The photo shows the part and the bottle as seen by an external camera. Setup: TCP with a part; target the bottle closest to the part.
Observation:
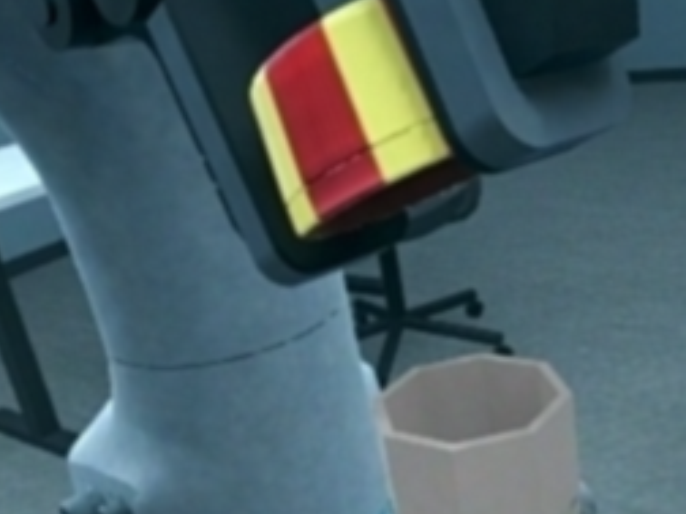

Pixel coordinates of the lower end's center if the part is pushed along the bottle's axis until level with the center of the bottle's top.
[457, 404]

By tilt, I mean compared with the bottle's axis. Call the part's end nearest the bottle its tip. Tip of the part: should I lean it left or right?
Left.

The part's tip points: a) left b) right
b

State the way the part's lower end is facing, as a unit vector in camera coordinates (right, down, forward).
[0.39, 0.92, 0.04]

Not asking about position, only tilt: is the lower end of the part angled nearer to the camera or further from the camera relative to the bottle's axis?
Nearer

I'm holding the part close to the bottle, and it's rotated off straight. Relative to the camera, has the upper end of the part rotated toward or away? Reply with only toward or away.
away

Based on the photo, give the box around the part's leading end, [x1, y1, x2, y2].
[299, 122, 556, 241]

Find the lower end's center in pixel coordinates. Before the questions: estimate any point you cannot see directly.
[426, 185]
